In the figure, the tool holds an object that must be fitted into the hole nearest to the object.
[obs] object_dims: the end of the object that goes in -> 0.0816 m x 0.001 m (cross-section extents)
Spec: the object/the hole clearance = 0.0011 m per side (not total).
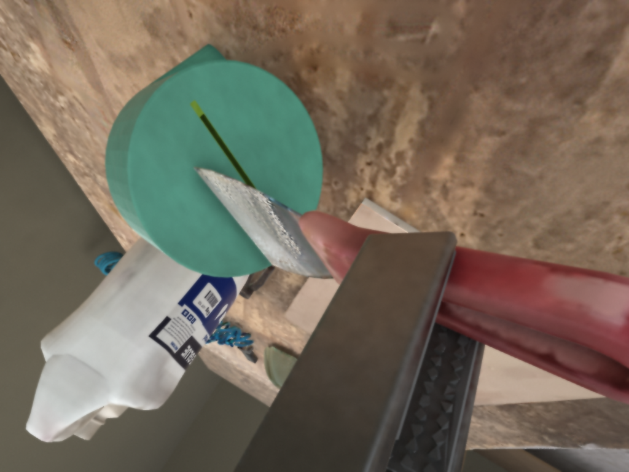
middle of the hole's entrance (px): (243, 175)
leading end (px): (237, 220)
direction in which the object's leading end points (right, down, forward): [-0.59, -0.17, 0.79]
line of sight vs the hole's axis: 29°
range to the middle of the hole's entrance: 22.6 cm
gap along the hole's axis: 3.7 mm
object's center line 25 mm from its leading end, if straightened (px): (258, 227)
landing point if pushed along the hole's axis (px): (234, 219)

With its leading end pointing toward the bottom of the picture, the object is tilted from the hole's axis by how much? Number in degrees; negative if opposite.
1

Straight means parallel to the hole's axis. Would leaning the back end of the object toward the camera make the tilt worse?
Yes

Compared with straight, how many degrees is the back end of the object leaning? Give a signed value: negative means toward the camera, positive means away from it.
-3°

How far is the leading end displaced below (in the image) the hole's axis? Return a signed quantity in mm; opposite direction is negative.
27.8
